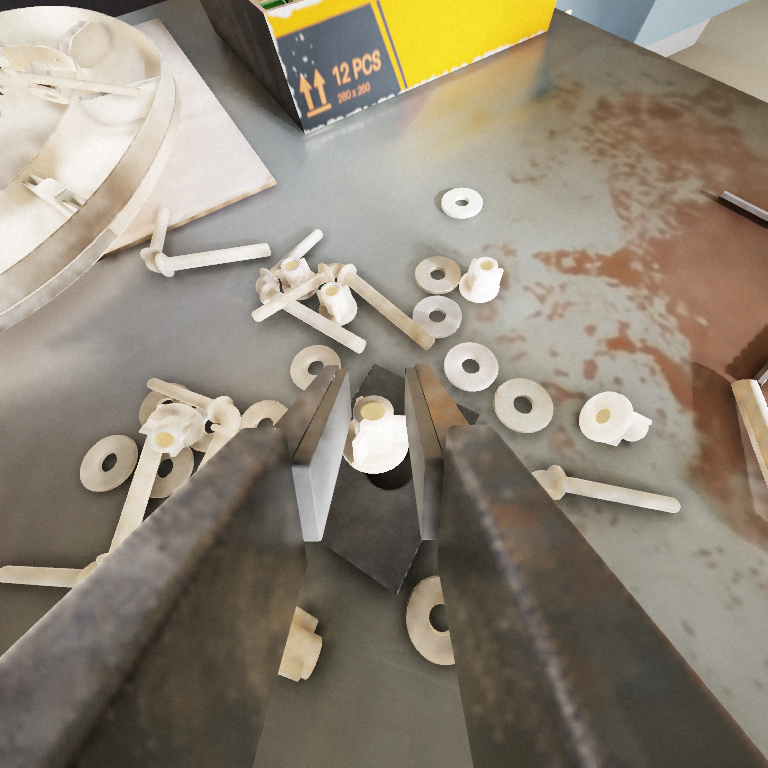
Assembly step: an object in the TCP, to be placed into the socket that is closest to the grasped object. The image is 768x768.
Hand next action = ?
Tilt the object's upper end 3° left and 22° down in the image, pivoting on its leading end. Shift the object 3.4 mm right and 3.4 mm down in the image. Then push it straight in.
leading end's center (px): [374, 442]
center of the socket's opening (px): [388, 460]
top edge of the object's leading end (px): [375, 415]
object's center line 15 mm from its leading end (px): [373, 417]
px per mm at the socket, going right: 2.3
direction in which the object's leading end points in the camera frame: [0.01, 0.69, 0.72]
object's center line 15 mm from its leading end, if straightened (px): [370, 434]
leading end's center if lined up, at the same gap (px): [384, 451]
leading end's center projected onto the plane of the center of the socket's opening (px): [380, 452]
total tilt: 22°
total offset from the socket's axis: 4.8 mm
